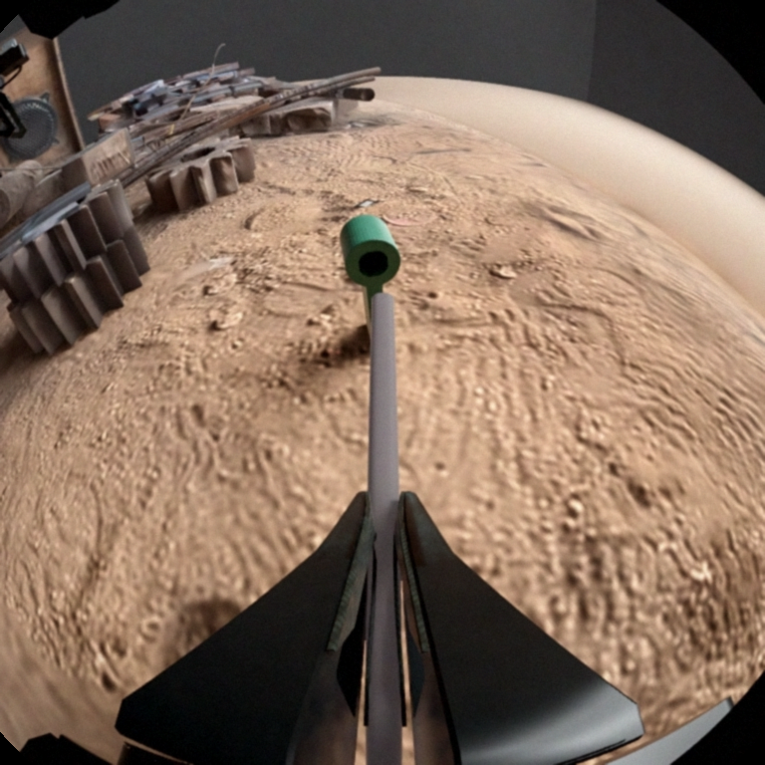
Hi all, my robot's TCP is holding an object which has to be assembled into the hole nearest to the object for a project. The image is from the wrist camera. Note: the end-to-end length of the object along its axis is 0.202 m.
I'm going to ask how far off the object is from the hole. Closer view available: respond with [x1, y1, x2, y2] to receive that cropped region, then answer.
[300, 210, 450, 360]
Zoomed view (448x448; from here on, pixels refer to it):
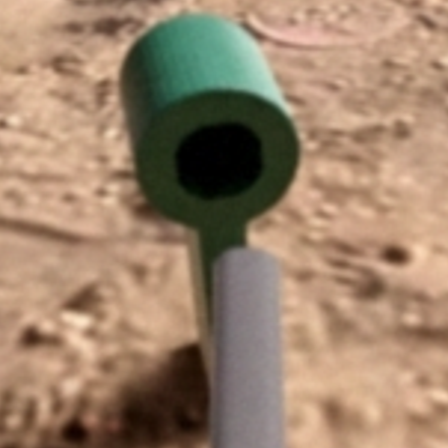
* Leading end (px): (247,272)
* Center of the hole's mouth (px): (219,162)
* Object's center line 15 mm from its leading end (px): (247,347)
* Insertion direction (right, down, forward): [-0.18, -0.75, 0.64]
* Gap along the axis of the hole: 38.5 mm
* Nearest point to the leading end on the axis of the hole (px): (263,293)
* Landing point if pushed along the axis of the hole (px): (205,142)
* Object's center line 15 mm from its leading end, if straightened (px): (268,338)
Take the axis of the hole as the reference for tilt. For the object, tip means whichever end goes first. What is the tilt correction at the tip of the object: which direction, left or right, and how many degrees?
Left, 12°
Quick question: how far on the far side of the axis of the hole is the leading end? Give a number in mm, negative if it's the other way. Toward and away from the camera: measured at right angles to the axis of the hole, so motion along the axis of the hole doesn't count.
-4.6
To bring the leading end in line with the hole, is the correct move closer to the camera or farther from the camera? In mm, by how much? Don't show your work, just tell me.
4.6 mm farther
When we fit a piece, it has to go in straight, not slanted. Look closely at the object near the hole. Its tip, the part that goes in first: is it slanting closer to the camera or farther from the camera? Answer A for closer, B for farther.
A
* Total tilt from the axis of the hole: 12°
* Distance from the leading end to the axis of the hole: 4.7 mm
